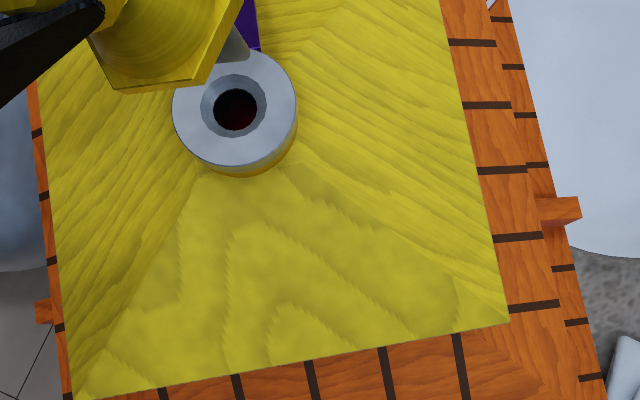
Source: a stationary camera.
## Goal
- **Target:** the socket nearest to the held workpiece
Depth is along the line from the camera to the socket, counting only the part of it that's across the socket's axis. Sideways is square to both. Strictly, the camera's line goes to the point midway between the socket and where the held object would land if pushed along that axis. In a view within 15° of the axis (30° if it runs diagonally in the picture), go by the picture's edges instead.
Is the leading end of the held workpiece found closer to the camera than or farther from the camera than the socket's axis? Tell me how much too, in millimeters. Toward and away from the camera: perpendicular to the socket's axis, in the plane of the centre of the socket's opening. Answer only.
farther, 4.7 mm

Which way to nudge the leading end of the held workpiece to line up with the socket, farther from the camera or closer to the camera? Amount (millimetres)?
closer, 4.7 mm

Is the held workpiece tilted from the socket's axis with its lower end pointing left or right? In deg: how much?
right, 20°

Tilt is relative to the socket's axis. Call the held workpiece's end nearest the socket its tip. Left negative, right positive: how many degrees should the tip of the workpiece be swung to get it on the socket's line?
-20°
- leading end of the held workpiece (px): (243, 53)
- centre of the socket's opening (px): (233, 105)
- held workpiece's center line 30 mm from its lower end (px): (173, 18)
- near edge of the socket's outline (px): (244, 133)
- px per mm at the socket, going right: 4.2
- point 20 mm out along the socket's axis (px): (219, 76)
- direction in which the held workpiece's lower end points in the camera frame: [0.39, 0.10, 0.92]
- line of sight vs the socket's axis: 21°
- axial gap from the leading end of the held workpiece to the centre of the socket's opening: 15.5 mm
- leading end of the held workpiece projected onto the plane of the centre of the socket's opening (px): (252, 77)
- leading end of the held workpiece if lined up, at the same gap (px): (222, 83)
